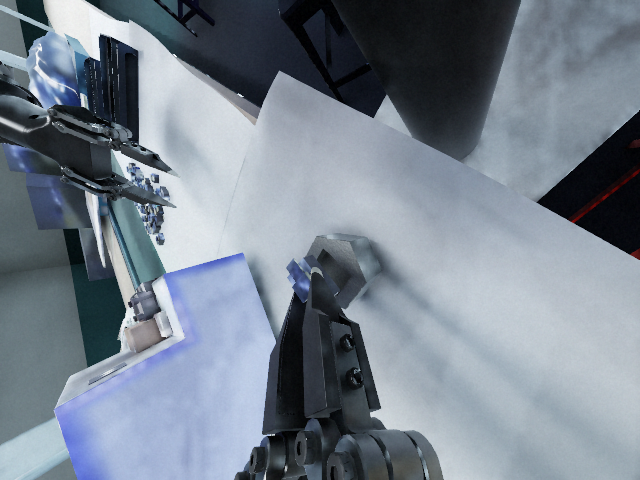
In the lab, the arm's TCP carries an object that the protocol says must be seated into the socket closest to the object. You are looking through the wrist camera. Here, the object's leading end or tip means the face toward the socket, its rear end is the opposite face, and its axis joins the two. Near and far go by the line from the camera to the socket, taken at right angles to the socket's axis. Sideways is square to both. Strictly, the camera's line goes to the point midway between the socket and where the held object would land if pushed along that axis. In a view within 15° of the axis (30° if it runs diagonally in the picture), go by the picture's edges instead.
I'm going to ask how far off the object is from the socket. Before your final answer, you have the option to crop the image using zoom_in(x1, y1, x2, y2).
zoom_in(290, 210, 410, 330)
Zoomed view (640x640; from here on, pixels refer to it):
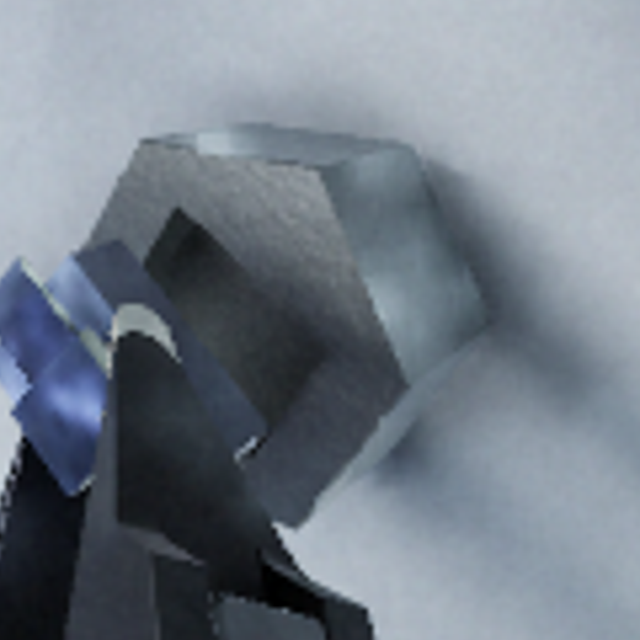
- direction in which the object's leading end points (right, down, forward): [0.57, -0.12, 0.81]
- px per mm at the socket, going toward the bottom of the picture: 7.9
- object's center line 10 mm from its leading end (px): [88, 409]
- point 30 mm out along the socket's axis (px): [54, 402]
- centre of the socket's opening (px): [213, 330]
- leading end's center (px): [144, 380]

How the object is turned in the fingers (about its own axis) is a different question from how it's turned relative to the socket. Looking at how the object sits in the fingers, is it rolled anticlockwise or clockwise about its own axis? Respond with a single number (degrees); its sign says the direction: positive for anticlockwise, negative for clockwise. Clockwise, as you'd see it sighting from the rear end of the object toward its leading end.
0

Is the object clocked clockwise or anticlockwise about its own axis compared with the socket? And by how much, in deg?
9° clockwise

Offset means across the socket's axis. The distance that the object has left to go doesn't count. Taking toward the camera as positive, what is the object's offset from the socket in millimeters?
2.2 mm

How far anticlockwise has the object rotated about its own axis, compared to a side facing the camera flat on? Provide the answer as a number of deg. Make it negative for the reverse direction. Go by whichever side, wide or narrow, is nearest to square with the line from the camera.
15
